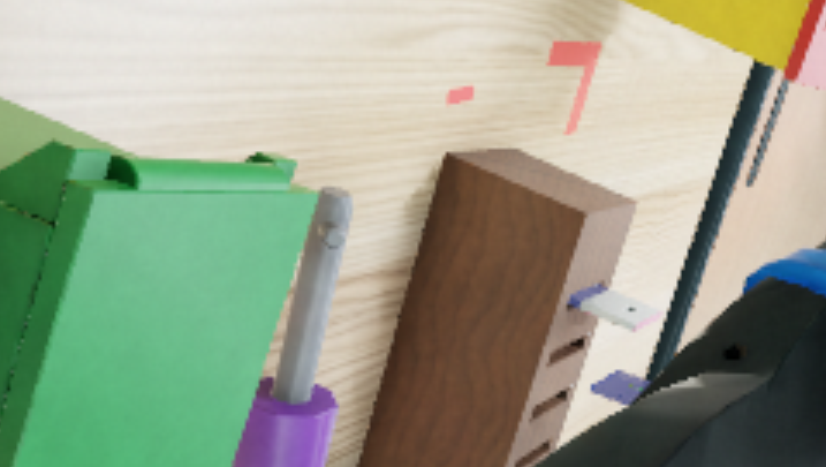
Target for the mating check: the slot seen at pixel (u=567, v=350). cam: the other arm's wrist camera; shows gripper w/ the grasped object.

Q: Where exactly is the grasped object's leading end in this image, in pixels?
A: (603, 380)
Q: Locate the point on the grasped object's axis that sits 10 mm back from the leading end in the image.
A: (627, 388)
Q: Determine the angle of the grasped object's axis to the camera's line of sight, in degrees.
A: 73°
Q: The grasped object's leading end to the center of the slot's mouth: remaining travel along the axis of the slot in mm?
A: 15 mm
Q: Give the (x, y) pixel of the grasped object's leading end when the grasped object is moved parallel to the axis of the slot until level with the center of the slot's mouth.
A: (569, 365)
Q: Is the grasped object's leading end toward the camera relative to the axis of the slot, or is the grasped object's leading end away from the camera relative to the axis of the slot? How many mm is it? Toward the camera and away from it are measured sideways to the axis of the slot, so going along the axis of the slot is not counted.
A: Hard to tell from this view: somewhere between 2 mm toward and 14 mm away. I'd look again from closer, or from another side.
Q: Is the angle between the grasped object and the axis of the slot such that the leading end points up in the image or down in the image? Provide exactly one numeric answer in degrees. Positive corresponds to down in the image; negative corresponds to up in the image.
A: +3
